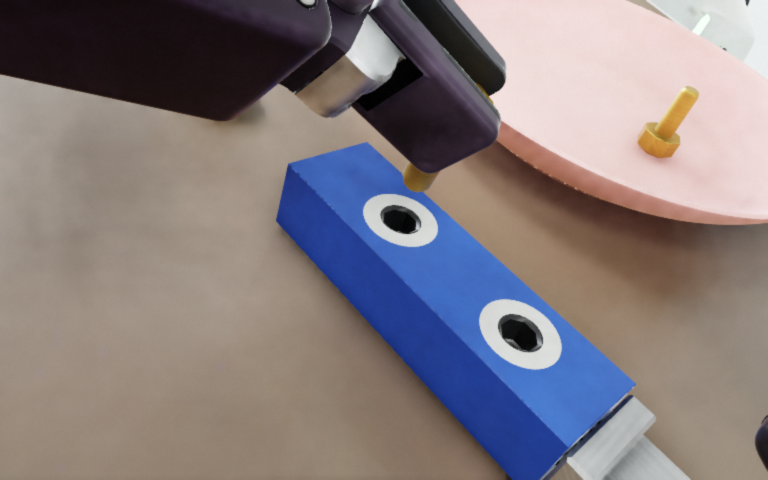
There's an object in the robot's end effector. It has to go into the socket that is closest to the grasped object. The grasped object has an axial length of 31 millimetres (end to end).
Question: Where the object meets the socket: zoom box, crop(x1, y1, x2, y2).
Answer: crop(350, 160, 450, 260)
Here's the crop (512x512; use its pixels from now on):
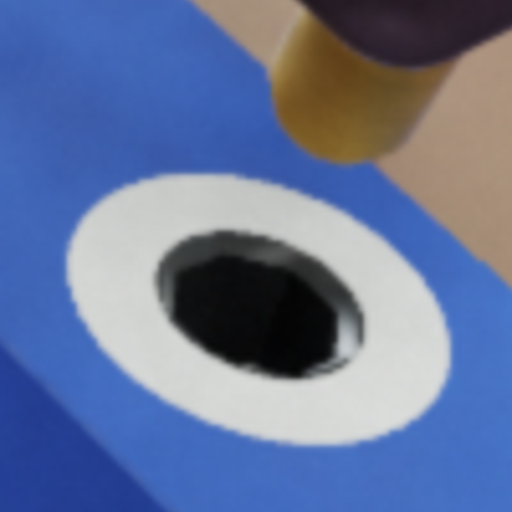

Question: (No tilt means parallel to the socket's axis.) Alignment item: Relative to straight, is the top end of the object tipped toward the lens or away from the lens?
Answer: The top end is tipped 11° toward the lens.

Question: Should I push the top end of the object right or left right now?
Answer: Left

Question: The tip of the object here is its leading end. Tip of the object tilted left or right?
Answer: Left

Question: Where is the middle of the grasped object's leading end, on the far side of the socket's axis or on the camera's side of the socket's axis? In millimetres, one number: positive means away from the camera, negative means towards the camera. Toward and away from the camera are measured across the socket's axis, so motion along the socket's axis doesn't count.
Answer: 0

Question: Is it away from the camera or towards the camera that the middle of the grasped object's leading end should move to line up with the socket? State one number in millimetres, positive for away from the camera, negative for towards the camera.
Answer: 0

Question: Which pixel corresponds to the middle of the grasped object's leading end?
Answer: [329, 118]

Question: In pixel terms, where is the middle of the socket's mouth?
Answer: [261, 303]

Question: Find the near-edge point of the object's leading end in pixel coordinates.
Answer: [308, 167]

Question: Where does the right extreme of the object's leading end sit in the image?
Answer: [395, 150]

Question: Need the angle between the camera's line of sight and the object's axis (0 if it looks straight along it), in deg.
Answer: 45 degrees

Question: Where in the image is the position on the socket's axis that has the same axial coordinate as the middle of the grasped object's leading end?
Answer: [331, 122]

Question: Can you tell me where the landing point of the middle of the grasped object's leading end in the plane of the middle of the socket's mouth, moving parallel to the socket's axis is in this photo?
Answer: [259, 299]

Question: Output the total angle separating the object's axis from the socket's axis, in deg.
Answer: 13 degrees
